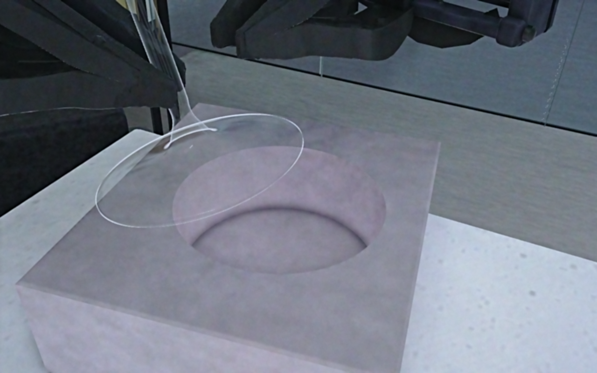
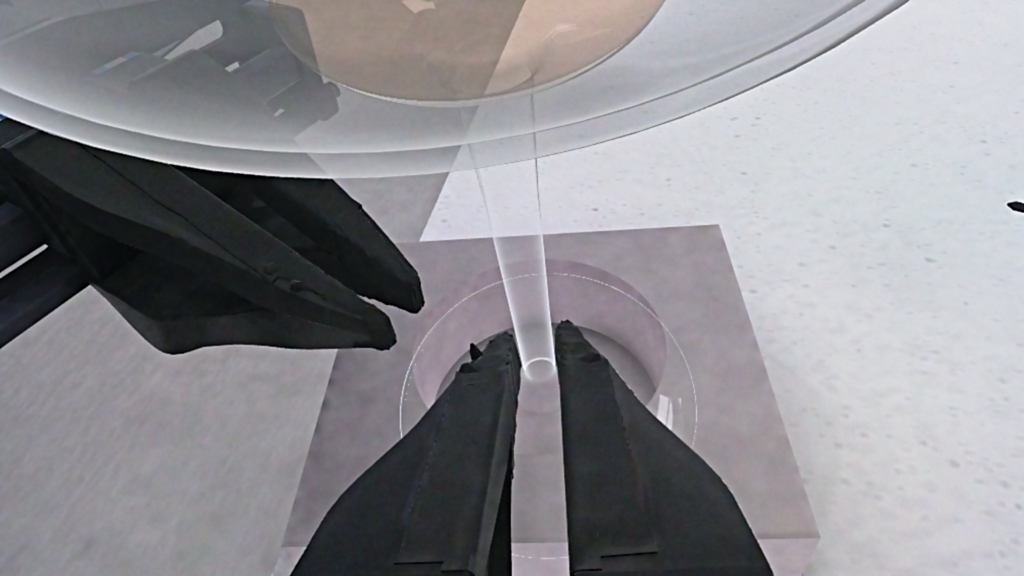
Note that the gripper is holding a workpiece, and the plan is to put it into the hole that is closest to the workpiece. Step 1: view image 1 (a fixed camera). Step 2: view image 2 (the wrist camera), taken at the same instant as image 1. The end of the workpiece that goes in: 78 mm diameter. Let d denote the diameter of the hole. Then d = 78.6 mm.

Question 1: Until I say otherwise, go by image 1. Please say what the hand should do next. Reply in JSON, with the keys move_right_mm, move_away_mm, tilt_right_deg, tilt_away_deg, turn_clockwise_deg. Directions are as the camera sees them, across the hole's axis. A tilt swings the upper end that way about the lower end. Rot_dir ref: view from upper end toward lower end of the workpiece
{"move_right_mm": 28.5, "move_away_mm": -9.0, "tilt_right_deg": 15, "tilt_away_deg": -6, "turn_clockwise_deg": 0}
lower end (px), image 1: (201, 166)
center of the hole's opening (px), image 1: (280, 200)
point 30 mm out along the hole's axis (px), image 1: (280, 129)
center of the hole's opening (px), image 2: (537, 343)
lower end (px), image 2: (545, 402)
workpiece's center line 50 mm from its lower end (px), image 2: (533, 316)
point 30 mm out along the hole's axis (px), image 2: (529, 273)
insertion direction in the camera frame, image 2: [0.10, 0.71, 0.69]
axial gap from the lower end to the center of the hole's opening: 10.2 mm
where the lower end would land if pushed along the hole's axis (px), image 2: (547, 424)
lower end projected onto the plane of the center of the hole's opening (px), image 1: (203, 189)
